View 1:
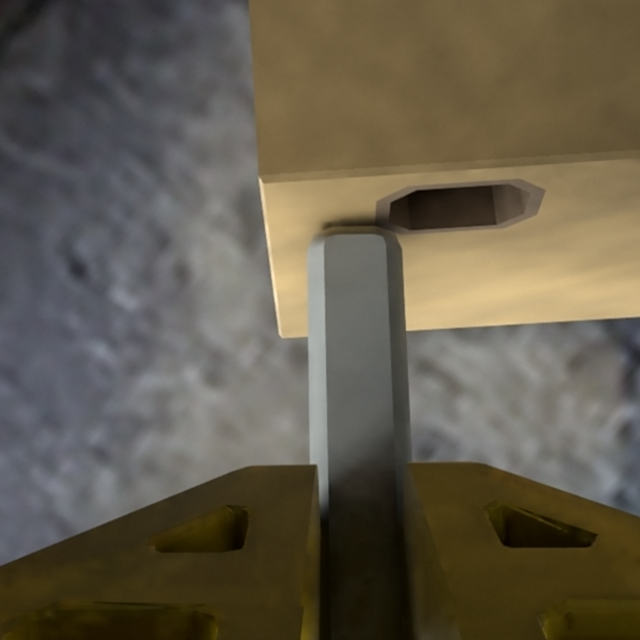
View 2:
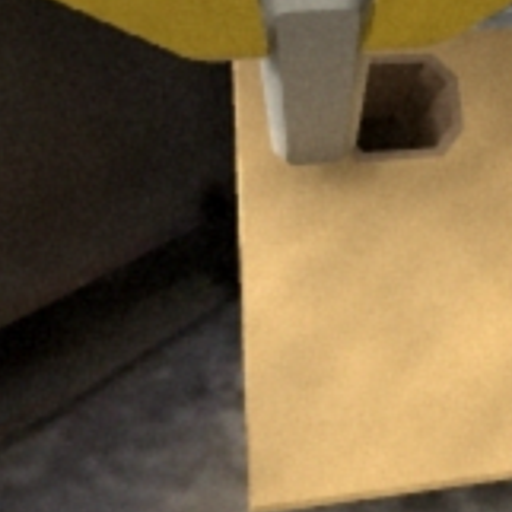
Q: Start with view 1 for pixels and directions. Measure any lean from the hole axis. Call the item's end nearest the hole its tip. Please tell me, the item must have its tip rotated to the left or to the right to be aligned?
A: To the left.

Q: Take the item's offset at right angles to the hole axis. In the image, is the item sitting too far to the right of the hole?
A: No

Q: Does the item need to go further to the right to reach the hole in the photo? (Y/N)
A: Y

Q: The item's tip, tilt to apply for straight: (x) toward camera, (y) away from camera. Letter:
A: x

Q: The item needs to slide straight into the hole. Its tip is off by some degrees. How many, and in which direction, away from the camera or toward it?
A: 4 degrees, away from the camera.

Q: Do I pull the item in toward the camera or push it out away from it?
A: Pull it in toward the camera, 2 mm.

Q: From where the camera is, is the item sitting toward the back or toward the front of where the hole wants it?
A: back
